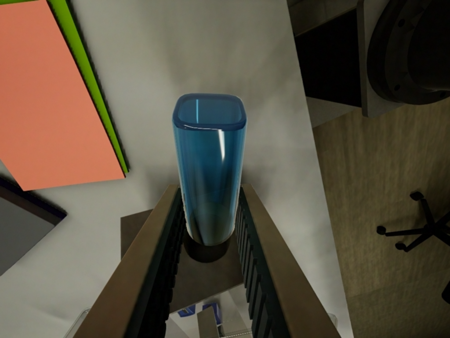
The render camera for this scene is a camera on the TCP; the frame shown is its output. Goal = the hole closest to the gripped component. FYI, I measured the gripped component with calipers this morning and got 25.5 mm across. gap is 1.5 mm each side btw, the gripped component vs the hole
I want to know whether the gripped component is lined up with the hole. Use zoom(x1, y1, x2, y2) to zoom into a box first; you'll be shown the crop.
zoom(80, 70, 330, 320)
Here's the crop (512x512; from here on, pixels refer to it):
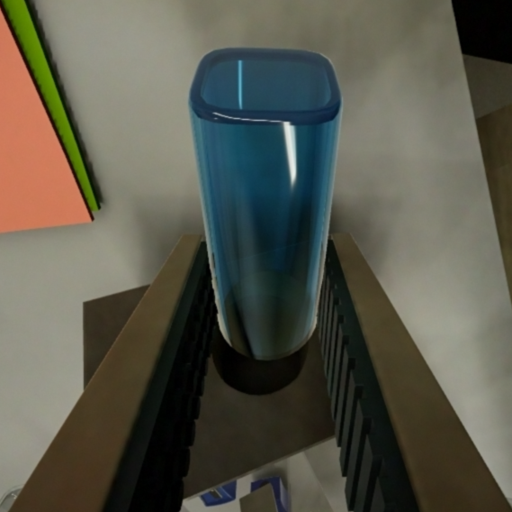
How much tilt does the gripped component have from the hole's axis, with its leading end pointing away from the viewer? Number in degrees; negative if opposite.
-9
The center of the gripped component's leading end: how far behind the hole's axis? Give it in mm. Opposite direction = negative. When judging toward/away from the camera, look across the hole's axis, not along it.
2.8
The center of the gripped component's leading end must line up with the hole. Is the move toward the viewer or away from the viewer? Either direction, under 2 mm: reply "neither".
Toward
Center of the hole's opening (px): (260, 340)
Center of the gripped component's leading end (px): (268, 309)
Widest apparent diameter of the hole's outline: 102 px
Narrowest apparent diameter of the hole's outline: 96 px
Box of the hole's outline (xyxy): [211, 294, 308, 394]
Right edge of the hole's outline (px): (308, 338)
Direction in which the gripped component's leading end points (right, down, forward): [-0.05, 0.71, 0.71]
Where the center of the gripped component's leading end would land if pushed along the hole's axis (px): (267, 330)
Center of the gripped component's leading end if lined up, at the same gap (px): (259, 320)
